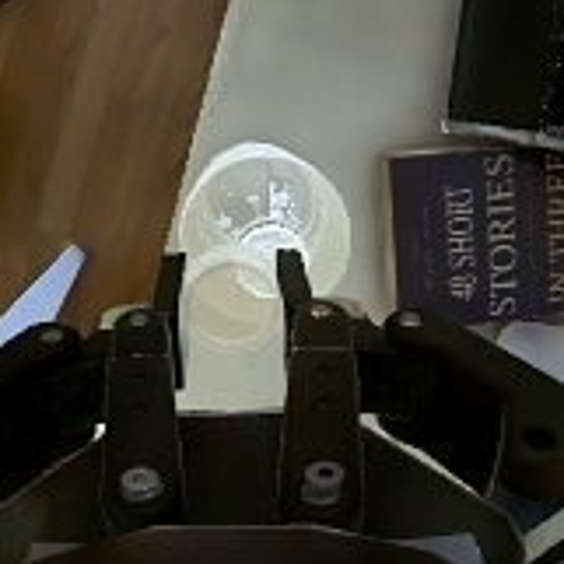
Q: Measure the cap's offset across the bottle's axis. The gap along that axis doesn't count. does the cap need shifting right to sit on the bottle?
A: yes
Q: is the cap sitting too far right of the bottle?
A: no
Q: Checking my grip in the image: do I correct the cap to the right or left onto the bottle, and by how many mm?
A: Right, 12.2 mm
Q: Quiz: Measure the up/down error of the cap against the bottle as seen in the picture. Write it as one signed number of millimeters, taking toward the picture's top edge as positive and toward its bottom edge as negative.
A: -3.2 mm
